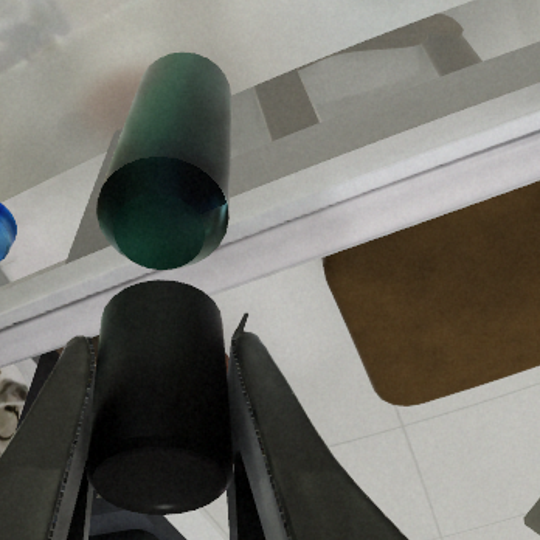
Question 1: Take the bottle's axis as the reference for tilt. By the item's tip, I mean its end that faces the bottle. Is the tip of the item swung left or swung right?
It's swung left.

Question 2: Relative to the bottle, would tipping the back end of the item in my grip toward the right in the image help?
No

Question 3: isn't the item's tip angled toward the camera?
yes

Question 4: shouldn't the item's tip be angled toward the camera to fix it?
no

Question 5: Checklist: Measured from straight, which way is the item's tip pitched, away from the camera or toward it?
The tip is pitched 3° toward the camera.

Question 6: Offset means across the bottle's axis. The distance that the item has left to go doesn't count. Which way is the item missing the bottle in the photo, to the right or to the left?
It's missing it to the right.

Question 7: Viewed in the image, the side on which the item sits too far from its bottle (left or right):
Right
